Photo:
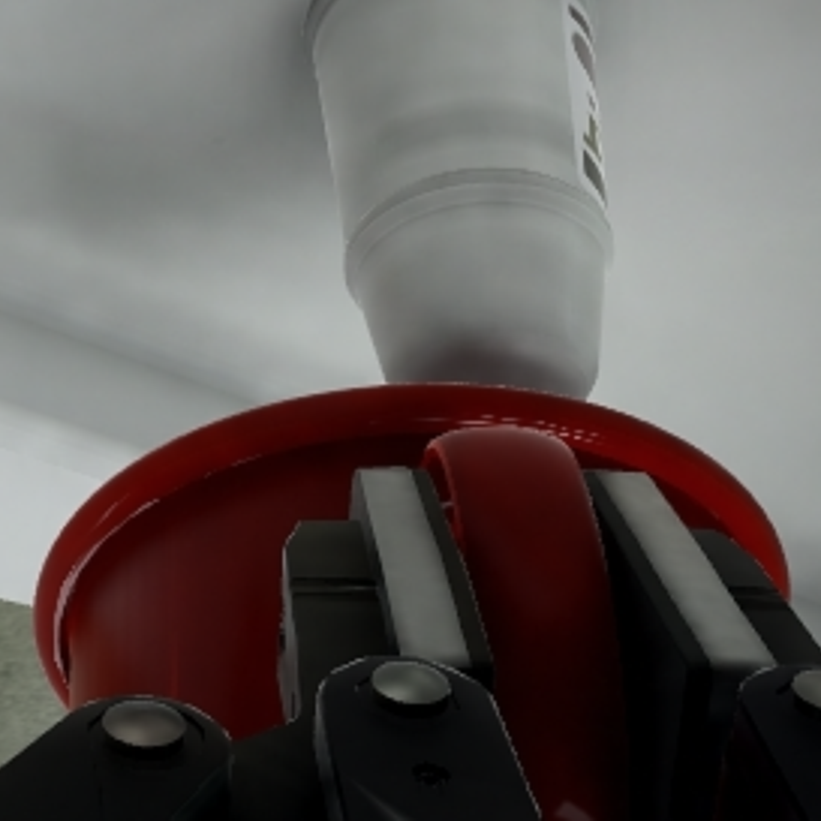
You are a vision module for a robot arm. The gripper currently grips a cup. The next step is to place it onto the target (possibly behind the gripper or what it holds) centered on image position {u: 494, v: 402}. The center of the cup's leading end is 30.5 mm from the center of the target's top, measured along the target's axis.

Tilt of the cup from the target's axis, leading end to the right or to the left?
Left
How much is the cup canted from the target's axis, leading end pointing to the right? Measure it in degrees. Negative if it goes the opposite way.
-2.2
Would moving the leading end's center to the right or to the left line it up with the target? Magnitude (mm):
Right, 14.7 mm
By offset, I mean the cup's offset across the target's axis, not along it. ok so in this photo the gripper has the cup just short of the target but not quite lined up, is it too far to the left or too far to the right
too far to the left
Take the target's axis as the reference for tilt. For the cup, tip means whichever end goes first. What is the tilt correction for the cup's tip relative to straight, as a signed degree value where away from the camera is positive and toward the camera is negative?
-7.1°
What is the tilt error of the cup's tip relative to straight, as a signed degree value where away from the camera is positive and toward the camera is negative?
+7.1°
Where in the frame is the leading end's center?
(398, 610)
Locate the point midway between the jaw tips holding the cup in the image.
(489, 572)
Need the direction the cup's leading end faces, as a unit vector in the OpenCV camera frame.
[0.04, -0.71, 0.70]
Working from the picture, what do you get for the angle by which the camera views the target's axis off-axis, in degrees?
56.9 deg
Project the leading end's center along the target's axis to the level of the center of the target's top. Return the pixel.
(383, 408)
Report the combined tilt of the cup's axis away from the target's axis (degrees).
7.4 deg
